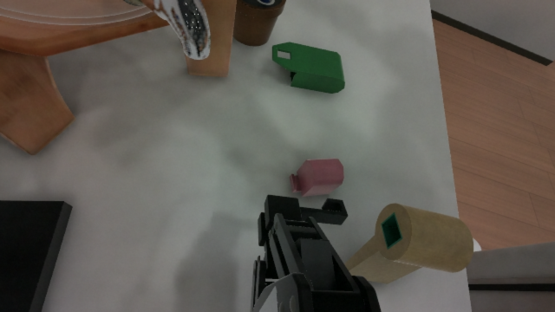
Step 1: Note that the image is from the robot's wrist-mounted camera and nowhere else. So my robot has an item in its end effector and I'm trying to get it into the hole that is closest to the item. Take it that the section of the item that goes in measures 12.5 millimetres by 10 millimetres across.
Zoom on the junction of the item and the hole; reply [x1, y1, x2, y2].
[260, 160, 410, 310]
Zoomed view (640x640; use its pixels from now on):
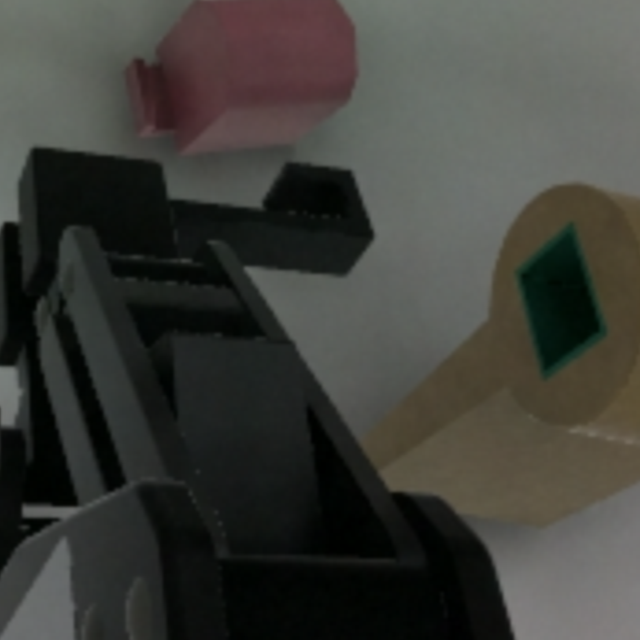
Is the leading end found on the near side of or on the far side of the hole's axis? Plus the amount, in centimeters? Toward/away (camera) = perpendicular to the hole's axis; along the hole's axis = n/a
near side, 0.2 cm
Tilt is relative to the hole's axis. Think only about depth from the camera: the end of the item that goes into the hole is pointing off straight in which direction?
Away from the camera
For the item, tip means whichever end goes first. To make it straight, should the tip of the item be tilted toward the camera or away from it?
The tip should be tilted 4.2° toward the camera.
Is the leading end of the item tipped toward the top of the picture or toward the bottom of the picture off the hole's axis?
up
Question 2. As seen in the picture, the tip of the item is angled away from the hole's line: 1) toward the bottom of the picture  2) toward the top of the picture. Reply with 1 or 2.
2
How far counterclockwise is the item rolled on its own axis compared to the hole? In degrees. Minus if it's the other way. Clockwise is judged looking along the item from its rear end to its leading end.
+5.7
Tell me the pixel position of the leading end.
(349, 222)
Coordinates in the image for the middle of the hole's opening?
(558, 300)
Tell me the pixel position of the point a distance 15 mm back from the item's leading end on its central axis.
(257, 212)
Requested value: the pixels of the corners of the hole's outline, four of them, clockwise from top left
(519, 274), (570, 230), (601, 329), (544, 371)
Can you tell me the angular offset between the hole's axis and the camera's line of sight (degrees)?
54.8°
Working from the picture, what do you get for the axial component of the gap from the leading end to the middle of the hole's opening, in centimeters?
3.7 cm
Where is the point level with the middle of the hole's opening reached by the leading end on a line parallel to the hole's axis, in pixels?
(571, 272)
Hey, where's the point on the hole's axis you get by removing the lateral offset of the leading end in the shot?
(338, 251)
